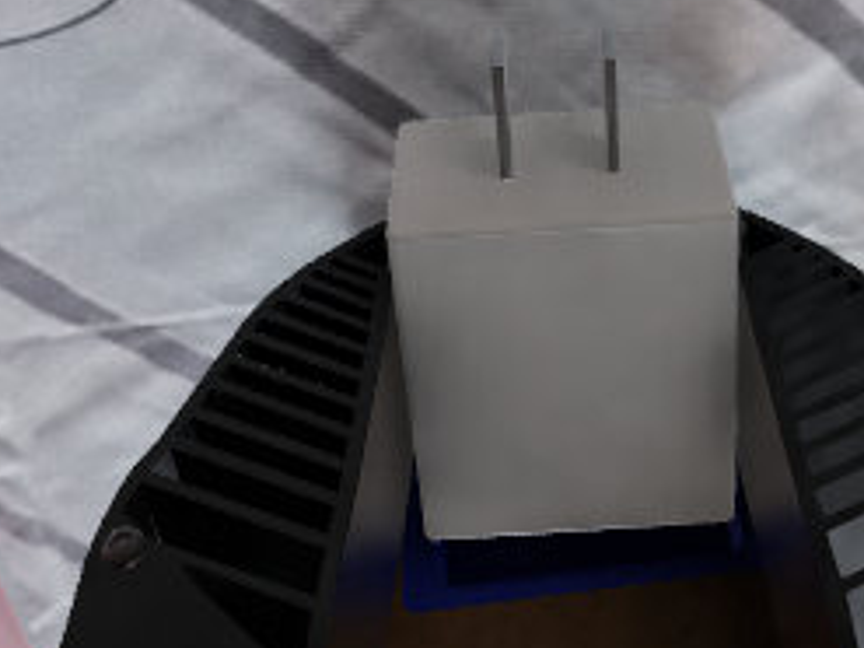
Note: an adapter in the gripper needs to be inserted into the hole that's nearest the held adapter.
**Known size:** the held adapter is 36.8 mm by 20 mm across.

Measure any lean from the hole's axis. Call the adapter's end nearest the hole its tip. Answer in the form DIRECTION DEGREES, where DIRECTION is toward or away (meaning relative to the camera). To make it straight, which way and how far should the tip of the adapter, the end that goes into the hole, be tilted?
away 20
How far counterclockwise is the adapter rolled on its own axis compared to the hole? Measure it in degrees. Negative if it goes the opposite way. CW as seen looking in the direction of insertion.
-3
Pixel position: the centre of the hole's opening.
[582, 481]
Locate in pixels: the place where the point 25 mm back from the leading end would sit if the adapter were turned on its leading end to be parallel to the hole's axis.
[570, 381]
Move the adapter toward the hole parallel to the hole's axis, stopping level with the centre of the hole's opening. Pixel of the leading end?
[578, 480]
